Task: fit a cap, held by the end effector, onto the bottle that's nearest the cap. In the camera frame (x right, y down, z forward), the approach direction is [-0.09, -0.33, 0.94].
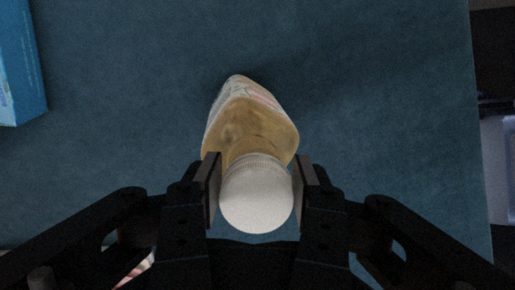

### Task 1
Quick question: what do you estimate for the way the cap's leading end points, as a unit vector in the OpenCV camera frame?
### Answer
[0.02, -0.33, 0.95]

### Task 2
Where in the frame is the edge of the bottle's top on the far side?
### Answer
(260, 199)

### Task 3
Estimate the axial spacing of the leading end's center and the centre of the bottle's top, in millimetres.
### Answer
7.5

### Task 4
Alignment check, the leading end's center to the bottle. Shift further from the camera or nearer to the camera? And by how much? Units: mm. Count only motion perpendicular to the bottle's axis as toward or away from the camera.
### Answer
3.1 mm nearer

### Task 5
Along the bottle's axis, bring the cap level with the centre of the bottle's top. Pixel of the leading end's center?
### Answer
(255, 179)

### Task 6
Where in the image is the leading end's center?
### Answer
(256, 185)

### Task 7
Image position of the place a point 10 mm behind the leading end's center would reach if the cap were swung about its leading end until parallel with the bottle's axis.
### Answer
(258, 194)

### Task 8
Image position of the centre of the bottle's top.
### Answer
(255, 174)
